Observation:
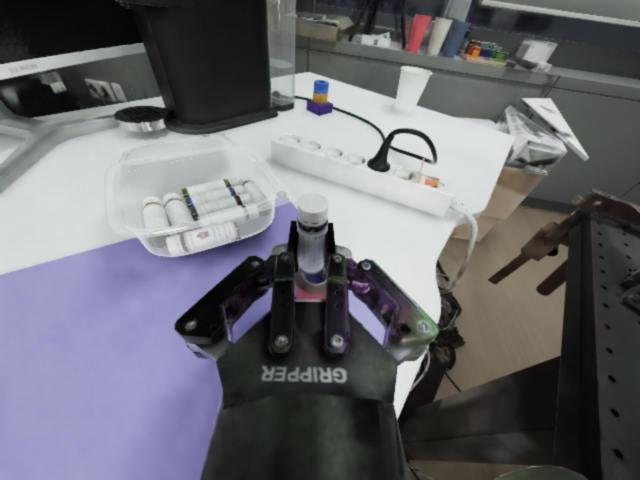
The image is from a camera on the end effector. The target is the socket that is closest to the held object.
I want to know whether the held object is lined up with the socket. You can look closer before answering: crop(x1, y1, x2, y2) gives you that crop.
crop(240, 180, 390, 330)
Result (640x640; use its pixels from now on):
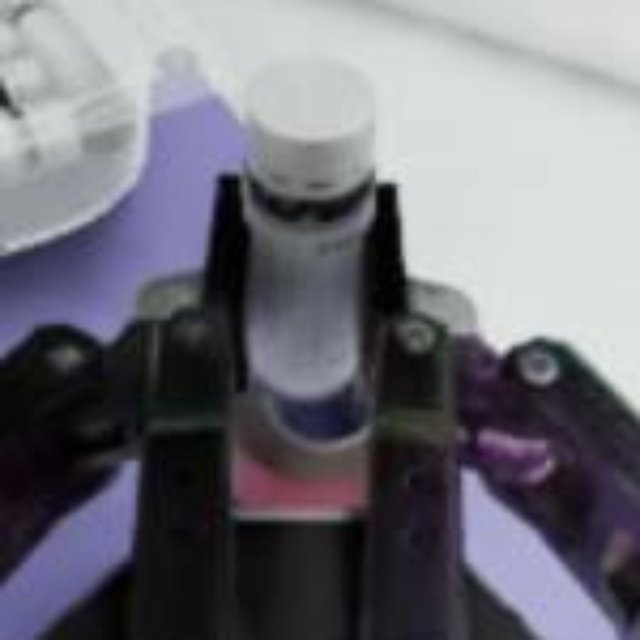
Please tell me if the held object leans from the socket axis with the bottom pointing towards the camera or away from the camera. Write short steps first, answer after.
If it were straight, the held object would be seen about 37° from end-on
It's seen about 34° from end-on
Its top leans 37 - 34 = 3° towards the camera, so its bottom points away from the camera
Answer: Away
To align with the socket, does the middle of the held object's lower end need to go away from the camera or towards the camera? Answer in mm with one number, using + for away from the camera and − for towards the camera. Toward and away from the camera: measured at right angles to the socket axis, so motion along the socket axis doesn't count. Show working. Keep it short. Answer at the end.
Bottom at [304, 363], socket at [325, 395]
Gap along the axis ≈ 27.0 mm
Pushed straight in, it lands at [295, 431]
Its miss has a component of 39.7 px towards the camera
Scale that way ≈ 3.43 px/mm
Offset = 39.7 / 3.43 = 11.6 mm
Answer: 11.6
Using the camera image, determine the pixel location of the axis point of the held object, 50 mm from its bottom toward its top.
[308, 209]
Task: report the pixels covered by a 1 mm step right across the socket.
4.0
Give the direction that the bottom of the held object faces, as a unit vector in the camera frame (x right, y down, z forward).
[-0.04, 0.64, 0.76]
